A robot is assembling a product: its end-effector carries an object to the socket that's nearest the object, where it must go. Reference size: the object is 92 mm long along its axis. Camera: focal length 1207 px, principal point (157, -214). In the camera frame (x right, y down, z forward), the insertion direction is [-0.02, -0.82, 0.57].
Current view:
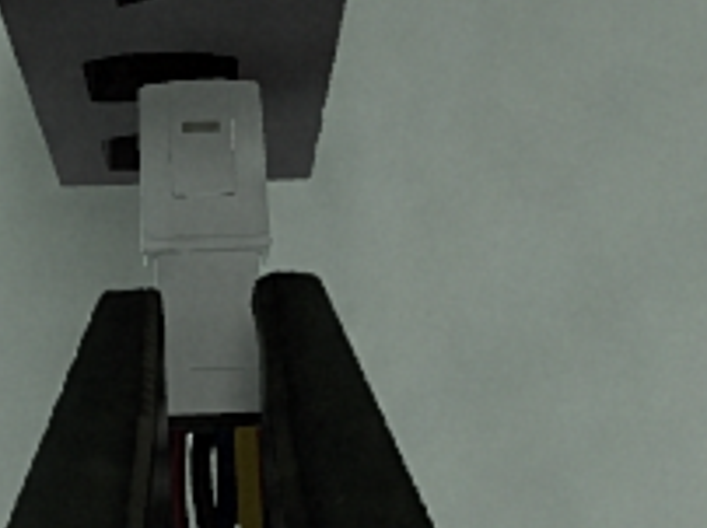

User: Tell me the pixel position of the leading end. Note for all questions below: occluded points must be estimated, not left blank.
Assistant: (199, 95)
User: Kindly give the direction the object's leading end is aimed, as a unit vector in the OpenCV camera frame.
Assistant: [-0.03, -0.83, 0.56]
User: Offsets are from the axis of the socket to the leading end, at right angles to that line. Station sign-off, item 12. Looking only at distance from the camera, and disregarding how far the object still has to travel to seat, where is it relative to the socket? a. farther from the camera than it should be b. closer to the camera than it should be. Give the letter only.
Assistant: a
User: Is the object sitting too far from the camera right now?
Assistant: Yes
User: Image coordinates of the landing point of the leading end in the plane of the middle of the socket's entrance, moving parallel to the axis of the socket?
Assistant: (198, 91)
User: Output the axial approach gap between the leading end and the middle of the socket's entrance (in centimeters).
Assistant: 0.04
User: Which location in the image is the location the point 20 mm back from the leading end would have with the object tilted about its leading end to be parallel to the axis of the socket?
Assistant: (208, 333)
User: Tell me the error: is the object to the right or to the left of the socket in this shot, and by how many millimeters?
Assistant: To the right, 3.3 millimeters
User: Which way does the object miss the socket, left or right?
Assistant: right
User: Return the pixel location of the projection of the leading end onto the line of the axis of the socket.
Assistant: (161, 82)
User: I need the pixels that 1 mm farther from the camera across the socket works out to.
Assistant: 4.3
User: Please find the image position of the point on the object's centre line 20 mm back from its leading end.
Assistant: (210, 334)
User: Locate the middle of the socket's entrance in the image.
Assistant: (161, 78)
